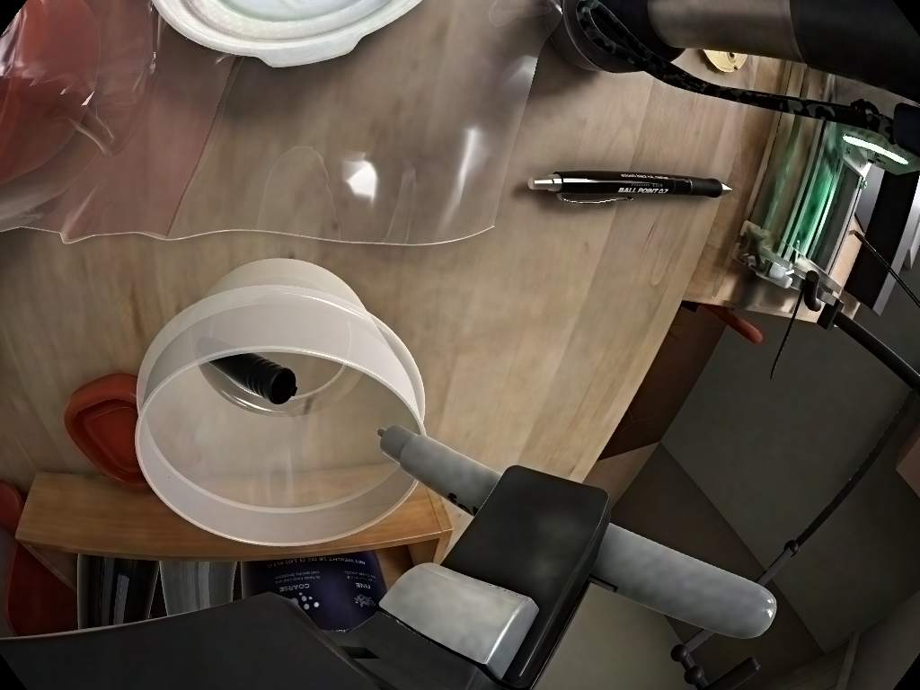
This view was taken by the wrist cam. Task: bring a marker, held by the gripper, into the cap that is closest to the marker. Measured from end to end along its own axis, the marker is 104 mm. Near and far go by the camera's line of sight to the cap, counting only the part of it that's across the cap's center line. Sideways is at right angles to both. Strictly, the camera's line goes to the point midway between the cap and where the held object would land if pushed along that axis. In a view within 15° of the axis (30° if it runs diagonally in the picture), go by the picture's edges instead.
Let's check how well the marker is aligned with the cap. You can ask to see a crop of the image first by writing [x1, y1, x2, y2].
[220, 300, 540, 620]
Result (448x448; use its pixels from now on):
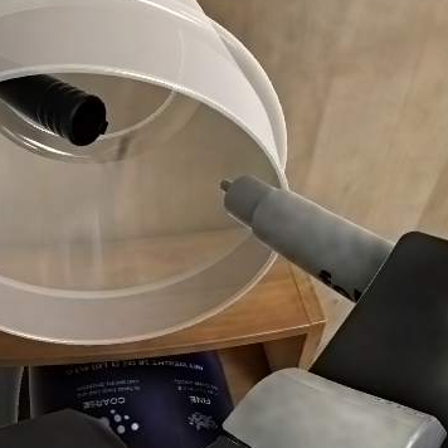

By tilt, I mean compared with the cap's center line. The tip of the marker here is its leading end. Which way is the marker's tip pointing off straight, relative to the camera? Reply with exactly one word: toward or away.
away

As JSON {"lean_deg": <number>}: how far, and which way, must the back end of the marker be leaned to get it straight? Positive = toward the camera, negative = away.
{"lean_deg": -22}

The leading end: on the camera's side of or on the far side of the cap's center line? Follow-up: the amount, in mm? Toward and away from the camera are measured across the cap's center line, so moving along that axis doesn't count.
5.1 mm to the far side

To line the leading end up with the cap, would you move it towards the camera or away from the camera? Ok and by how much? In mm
5.1 mm towards

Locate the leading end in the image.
[222, 183]

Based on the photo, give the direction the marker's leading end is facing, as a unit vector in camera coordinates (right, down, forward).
[-0.72, -0.20, 0.67]

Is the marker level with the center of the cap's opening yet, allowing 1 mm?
no

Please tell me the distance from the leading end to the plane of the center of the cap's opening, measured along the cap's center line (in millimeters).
35.1

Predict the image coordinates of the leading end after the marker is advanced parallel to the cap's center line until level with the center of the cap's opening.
[101, 127]
